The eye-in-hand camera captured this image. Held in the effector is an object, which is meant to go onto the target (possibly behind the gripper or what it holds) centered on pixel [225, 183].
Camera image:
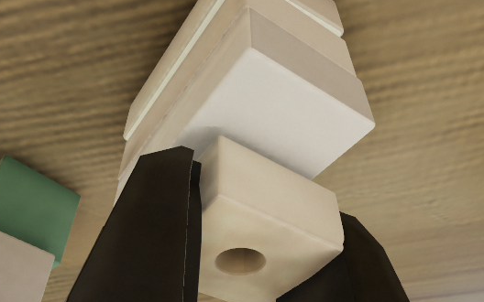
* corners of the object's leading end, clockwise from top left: [219, 132], [336, 192], [254, 254], [146, 212]
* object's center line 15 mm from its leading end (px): [240, 262]
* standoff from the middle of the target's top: 2.3 mm
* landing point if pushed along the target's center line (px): [239, 194]
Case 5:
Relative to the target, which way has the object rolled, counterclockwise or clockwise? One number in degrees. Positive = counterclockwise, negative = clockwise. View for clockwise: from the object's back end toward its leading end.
-1
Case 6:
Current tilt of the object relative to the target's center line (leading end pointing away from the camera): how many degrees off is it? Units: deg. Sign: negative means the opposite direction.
0
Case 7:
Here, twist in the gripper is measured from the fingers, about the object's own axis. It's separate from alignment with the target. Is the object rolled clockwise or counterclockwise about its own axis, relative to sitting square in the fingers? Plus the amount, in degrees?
clockwise, 8 degrees
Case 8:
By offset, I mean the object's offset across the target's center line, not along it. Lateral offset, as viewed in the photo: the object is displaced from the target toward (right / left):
Right
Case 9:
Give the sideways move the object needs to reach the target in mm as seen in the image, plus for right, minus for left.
-3.0 mm
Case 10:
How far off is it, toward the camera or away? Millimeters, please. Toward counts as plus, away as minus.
-3.8 mm
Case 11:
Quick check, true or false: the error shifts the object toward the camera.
False
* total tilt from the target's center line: 1 degree
